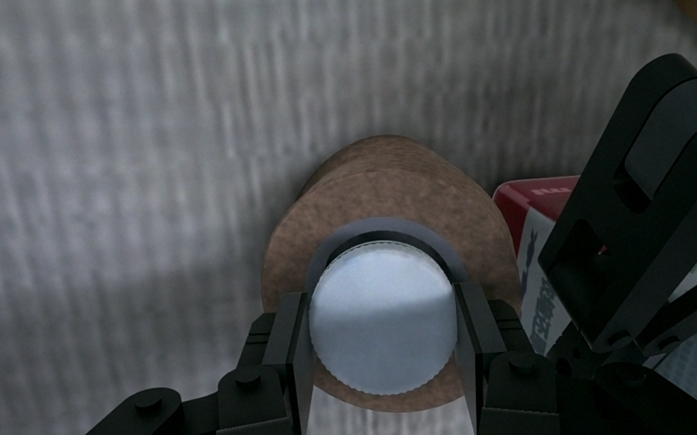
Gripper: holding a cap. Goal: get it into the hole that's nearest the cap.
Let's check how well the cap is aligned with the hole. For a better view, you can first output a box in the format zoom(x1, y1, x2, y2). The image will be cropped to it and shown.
zoom(290, 180, 520, 410)
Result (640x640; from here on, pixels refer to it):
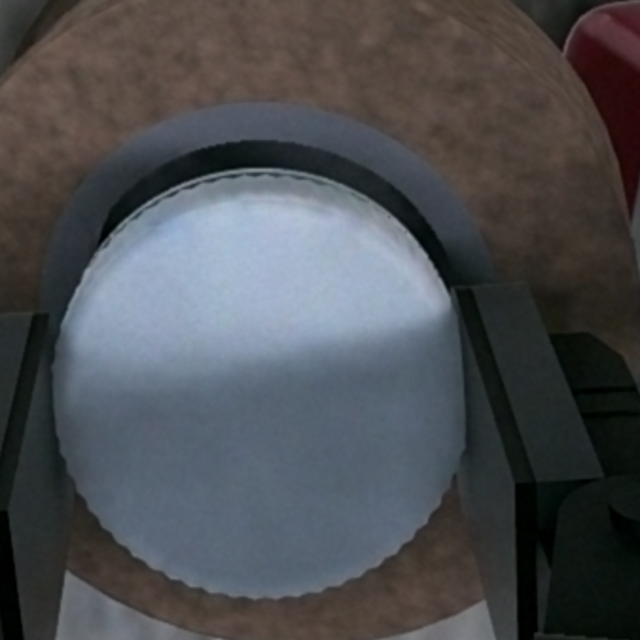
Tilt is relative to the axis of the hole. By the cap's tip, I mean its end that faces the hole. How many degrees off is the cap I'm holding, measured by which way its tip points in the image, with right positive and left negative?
-4.7°
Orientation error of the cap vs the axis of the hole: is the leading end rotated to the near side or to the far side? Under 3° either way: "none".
far side
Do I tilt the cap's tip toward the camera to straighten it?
Yes.
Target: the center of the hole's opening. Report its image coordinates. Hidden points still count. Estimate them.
(267, 327)
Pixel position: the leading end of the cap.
(261, 363)
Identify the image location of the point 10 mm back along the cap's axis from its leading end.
(261, 391)
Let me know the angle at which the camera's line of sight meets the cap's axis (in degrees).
14.8
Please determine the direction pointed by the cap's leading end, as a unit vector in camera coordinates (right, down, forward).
[0.05, -0.12, 0.99]
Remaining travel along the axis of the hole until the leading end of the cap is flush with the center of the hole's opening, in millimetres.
9 mm
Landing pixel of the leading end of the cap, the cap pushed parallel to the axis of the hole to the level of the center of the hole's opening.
(272, 327)
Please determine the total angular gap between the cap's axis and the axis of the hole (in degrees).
11.9
